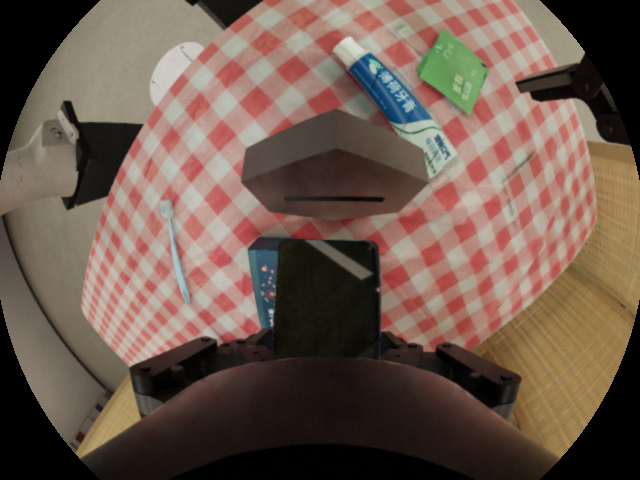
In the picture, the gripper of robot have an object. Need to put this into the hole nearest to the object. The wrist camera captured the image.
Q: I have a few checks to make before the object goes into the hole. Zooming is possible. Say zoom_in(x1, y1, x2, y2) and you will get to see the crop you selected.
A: zoom_in(260, 140, 520, 400)
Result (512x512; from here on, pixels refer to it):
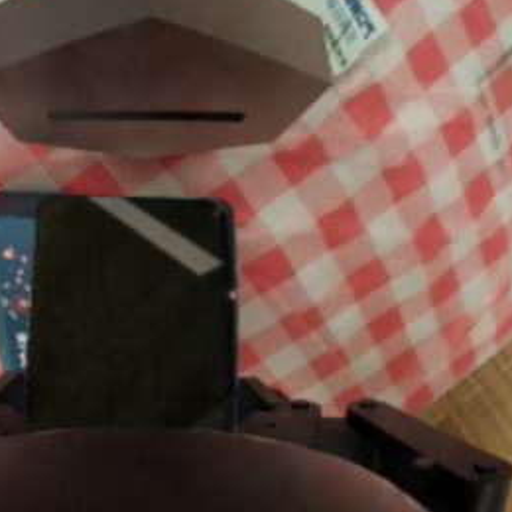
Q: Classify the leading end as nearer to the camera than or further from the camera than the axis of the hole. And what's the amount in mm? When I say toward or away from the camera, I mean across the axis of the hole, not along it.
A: Hard to tell from this view: probably between 2.0 mm nearer and 8.0 mm further. A closer look or another angle would help.
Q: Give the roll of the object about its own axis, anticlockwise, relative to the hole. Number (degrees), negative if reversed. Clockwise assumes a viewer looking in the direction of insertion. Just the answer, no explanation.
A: -1
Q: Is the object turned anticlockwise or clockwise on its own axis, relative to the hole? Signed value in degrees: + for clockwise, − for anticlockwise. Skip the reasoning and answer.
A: 1
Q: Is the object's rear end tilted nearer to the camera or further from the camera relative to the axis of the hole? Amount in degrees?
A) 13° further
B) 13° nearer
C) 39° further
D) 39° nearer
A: B
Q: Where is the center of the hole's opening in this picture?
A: [147, 115]
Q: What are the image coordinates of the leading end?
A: [134, 197]
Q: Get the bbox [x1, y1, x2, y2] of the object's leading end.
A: [45, 192, 223, 202]
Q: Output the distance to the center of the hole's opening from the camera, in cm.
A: 17.7 cm
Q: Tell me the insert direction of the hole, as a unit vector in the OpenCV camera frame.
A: [0.01, -0.99, 0.16]
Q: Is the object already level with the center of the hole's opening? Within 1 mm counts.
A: No
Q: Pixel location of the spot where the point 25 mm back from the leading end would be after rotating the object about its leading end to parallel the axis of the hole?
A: [133, 262]
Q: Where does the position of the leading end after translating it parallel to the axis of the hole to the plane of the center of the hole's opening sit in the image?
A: [134, 116]
